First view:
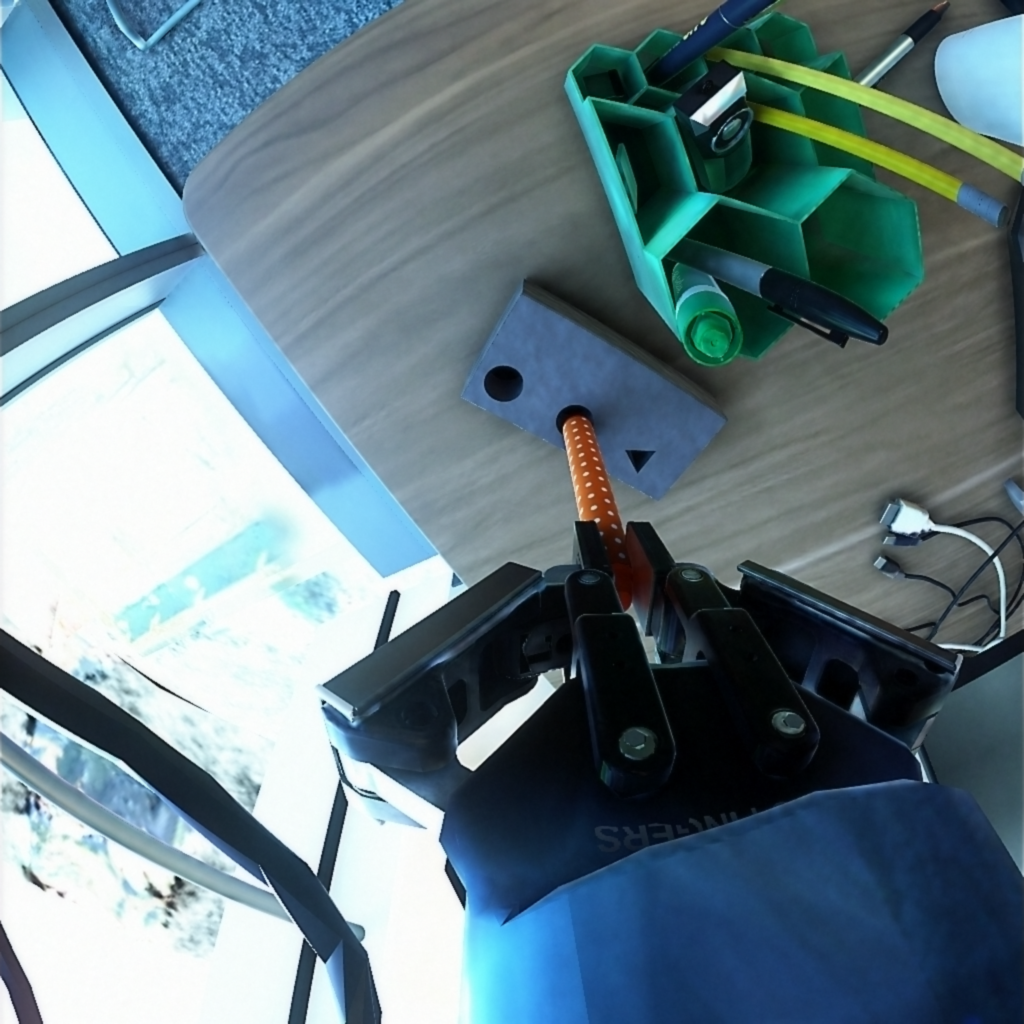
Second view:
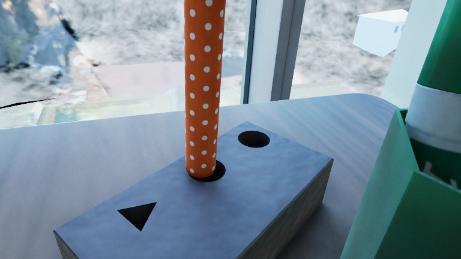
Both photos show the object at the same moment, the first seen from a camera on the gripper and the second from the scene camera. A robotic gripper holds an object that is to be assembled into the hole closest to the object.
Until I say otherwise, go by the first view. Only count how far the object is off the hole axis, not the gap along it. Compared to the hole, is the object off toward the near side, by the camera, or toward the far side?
Toward the far side, 3 mm.
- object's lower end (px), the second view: (200, 168)
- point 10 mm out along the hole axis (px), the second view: (206, 152)
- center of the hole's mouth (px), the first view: (574, 422)
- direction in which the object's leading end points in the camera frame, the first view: [-0.01, -0.58, 0.82]
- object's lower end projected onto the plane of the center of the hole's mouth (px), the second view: (200, 170)
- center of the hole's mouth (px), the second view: (206, 169)
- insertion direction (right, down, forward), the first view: [0.04, -0.60, 0.80]
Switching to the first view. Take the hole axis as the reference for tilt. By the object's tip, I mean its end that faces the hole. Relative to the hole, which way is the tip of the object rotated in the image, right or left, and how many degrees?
Left, 2.9 degrees
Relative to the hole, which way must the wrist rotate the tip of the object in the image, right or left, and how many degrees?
Right, 2.9 degrees
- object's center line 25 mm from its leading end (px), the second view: (201, 124)
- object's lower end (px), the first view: (577, 428)
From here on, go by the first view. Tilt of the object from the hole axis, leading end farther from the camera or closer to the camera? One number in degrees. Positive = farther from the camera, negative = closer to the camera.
1.2
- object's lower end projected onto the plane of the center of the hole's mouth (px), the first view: (577, 427)
